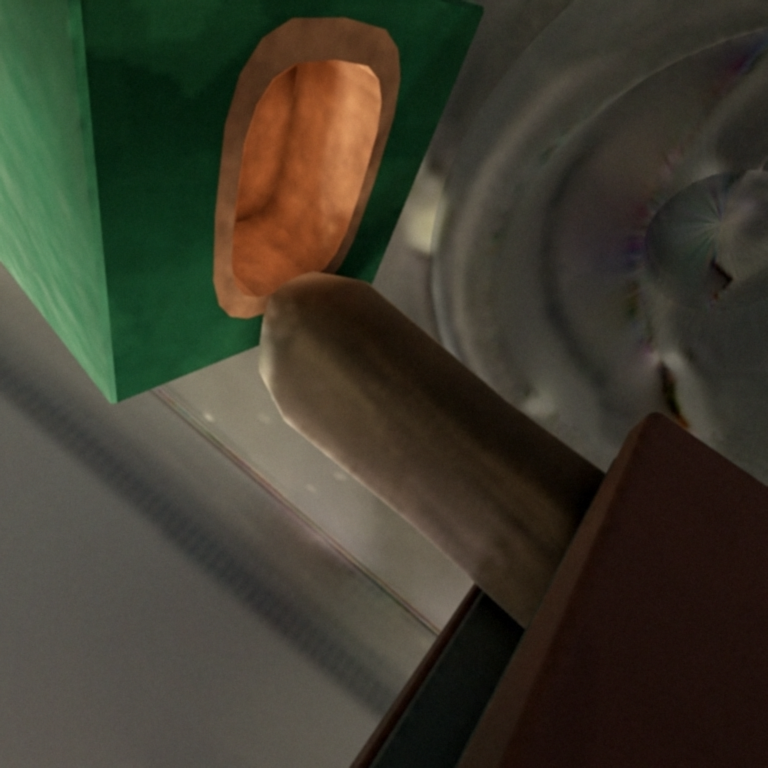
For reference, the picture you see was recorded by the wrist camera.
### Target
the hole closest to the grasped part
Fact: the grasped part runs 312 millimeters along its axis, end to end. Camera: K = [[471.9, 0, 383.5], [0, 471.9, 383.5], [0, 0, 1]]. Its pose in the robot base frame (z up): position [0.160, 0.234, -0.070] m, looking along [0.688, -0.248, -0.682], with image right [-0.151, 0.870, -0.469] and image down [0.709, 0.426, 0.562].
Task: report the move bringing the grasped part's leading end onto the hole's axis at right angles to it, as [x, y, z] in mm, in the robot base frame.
[-20.3, 3.7, 0.8]
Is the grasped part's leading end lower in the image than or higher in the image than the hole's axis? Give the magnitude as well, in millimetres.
Lower, 13.7 mm
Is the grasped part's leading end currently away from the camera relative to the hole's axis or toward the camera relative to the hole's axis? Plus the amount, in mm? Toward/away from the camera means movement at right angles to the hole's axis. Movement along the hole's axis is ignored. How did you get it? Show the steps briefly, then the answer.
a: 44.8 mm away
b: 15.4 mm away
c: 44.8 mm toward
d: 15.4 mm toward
Leading end at [284, 322], hole at [305, 196]
Gap along the axis ≈ 0.3 mm
Pushed straight in, it lands at [283, 321]
Its miss has a component of 67.1 px away from the camera
Scale that way ≈ 4.35 px/mm
Offset = 67.1 / 4.35 = 15.4 mm
Answer: b
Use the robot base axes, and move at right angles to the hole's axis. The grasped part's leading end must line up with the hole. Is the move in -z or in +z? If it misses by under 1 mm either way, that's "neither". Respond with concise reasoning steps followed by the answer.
Move down in the image ≈ -13.7 mm, along [0.65, -0.30, 0.70]
Move away from the camera ≈ -15.4 mm, along [0.74, 0.03, -0.67]
z: -13.7 × 0.7 + -15.4 × -0.67 = 0.7 mm
Answer: neither
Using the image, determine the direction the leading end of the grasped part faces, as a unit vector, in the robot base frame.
[-0.14, -0.98, -0.17]
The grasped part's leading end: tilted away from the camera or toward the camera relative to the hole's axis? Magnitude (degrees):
Toward, 1 degree
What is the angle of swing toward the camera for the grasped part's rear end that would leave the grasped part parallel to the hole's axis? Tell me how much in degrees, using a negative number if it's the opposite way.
1
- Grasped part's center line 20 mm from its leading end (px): [385, 406]
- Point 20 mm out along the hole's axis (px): [428, 304]
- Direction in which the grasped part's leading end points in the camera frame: [-0.75, -0.61, 0.26]
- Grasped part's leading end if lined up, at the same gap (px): [307, 198]
